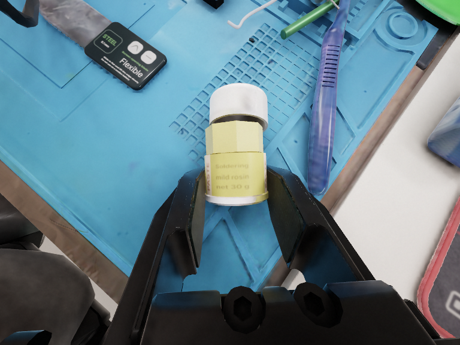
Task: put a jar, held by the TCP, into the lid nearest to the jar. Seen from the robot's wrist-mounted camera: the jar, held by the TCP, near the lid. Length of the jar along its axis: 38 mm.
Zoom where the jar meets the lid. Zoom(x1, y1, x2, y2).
zoom(130, 30, 290, 190)
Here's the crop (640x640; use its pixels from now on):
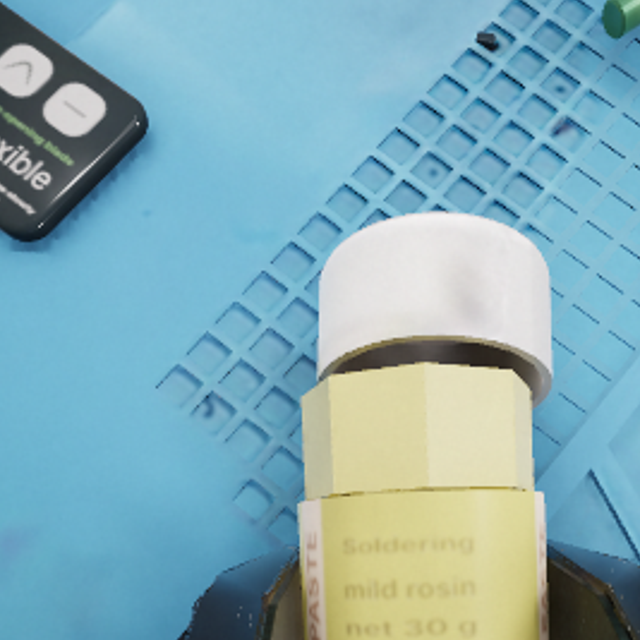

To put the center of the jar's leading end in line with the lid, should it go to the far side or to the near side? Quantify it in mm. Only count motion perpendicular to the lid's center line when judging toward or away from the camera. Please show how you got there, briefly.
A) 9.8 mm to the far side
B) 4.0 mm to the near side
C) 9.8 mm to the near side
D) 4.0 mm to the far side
Leading end at (416, 393), lid at (433, 391)
Gap along the axis ≈ 4.4 mm
Pushed straight in, it lands at (416, 362)
Its miss has a component of 29.9 px to the near side
Scale that way ≈ 3.04 px/mm
Offset = 29.9 / 3.04 = 9.8 mm
=> A

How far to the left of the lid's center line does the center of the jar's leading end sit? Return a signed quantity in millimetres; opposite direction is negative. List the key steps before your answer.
Leading end at (416, 393), lid at (433, 391)
Gap along the axis ≈ 4.4 mm
Pushed straight in, it lands at (416, 362)
Its miss has a component of 17.4 px left
Scale that way ≈ 7.05 px/mm
Offset = 17.4 / 7.05 = 2.5 mm
=> 2.5

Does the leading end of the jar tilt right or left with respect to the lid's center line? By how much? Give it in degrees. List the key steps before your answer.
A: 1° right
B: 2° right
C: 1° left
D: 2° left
Leading end at (416, 393)
30 mm back along its center line: (424, 616)
If it were straight, that would be at (415, 617)
The difference has a component of 8.8 px right
At about 7.61 px/mm, that's 8.8 / 7.61 = 1.2 mm
Its back end leans asin(1.2 / 30) = 2° that way, so its leading end points left
=> D

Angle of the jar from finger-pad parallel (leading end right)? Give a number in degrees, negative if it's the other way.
-1

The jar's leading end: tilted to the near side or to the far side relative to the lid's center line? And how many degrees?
Near side, 11°

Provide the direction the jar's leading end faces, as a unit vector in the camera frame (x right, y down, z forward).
[-0.04, -1.00, -0.04]
